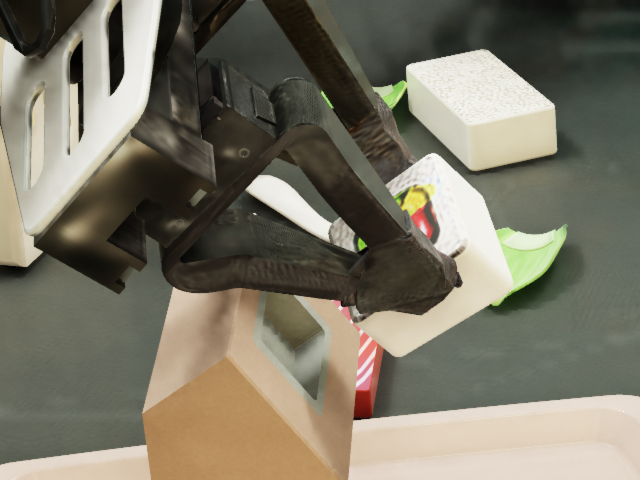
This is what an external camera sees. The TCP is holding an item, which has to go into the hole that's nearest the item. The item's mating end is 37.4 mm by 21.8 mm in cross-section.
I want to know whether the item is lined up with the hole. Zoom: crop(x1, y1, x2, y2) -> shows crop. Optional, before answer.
crop(170, 100, 550, 480)
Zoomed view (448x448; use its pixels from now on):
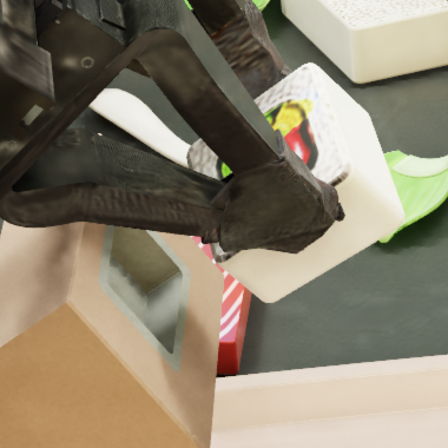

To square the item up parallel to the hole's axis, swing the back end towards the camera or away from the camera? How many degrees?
0.1° towards

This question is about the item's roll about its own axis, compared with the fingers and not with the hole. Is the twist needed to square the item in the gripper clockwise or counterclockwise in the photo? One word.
clockwise

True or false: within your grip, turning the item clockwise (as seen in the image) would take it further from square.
False

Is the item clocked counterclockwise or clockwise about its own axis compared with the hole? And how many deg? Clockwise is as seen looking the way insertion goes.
23.0° counterclockwise

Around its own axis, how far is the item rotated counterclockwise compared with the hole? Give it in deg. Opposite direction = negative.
+23.0

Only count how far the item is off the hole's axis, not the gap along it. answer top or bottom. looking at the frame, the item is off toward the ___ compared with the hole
bottom

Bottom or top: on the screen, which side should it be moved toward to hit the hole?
top

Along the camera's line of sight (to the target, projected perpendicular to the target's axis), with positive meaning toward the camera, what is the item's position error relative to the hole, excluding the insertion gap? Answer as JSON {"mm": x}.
{"mm": 3.8}

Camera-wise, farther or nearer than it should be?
Nearer

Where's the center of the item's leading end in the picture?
(223, 229)

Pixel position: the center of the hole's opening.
(145, 277)

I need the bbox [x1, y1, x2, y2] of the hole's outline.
[105, 200, 183, 357]

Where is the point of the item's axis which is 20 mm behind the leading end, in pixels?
(295, 182)

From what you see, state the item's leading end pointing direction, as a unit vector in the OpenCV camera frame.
[-0.79, 0.52, 0.31]

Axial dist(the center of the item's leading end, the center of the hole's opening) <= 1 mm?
no

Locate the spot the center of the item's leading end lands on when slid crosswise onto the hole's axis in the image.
(225, 223)

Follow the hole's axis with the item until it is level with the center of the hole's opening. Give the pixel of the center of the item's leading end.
(143, 283)
